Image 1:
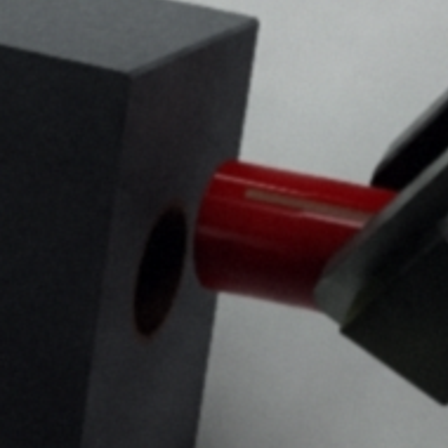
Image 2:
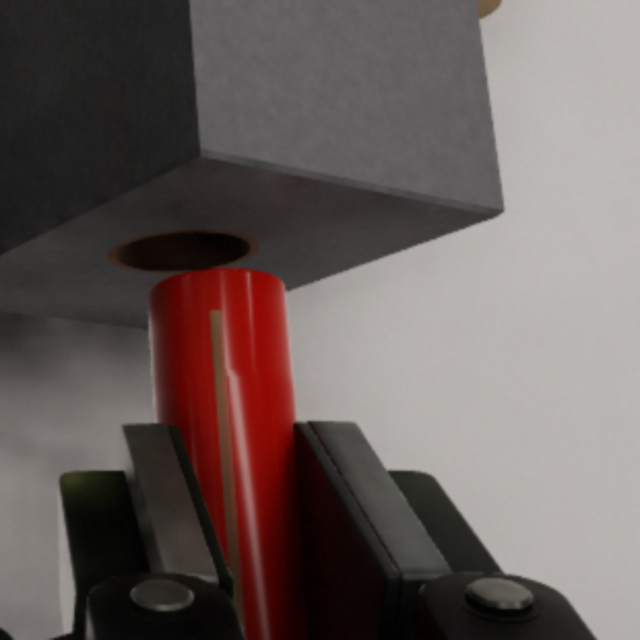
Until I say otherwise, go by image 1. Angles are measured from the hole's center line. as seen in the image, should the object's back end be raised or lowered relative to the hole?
it should be lowered.
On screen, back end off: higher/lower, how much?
Higher, 2°
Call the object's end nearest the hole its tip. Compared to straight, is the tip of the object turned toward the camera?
No
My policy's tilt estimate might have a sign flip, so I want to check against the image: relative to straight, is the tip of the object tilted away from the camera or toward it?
The tip is tilted away from the camera.
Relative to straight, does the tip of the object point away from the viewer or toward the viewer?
away
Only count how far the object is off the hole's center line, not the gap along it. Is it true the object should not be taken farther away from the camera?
No
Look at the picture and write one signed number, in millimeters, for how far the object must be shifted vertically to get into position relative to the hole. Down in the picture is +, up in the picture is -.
+7 mm
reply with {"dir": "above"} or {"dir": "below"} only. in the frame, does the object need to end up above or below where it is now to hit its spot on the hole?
{"dir": "below"}
